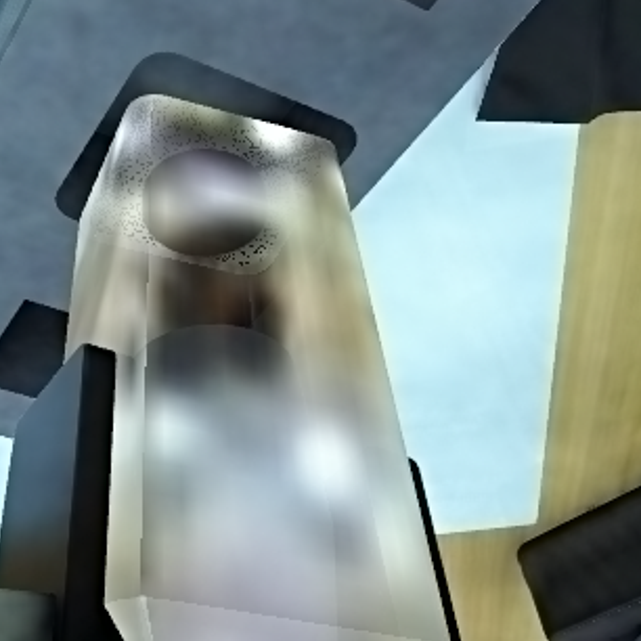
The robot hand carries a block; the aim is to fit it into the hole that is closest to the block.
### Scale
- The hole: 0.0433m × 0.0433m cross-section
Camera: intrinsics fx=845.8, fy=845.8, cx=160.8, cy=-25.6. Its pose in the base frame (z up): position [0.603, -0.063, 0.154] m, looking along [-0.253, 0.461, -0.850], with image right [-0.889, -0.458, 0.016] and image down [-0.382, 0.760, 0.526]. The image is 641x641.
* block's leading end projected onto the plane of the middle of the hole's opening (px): (203, 179)
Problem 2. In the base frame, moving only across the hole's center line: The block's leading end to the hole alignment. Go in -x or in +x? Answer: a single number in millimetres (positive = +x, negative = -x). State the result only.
0.9
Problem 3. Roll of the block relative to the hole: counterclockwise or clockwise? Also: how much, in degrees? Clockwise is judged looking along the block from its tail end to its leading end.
8° counterclockwise
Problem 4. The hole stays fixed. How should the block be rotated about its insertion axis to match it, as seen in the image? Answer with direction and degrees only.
clockwise 8 degrees
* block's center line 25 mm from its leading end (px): (209, 308)
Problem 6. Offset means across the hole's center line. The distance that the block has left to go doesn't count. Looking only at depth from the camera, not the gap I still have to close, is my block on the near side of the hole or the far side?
It's on the far side.
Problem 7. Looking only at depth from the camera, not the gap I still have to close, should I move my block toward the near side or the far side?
Toward the near side.
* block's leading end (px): (203, 187)
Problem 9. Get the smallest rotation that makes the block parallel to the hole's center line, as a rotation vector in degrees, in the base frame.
[1, -1, 0]
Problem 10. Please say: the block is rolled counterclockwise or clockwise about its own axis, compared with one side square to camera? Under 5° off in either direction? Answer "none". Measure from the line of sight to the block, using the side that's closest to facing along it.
clockwise
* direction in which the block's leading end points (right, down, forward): [0.01, -0.54, 0.84]
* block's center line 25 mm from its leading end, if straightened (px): (213, 307)
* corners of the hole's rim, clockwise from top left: (150, 42), (370, 131), (245, 277), (45, 210)
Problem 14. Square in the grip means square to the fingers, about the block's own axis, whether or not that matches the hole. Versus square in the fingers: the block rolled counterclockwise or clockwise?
counterclockwise
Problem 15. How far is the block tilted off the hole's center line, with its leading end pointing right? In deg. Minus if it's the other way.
1
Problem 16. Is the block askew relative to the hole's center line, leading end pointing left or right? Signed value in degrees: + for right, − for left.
1
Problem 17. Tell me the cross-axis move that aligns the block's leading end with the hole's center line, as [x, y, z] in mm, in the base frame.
[0.9, -1.6, 0.0]
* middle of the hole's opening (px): (203, 171)
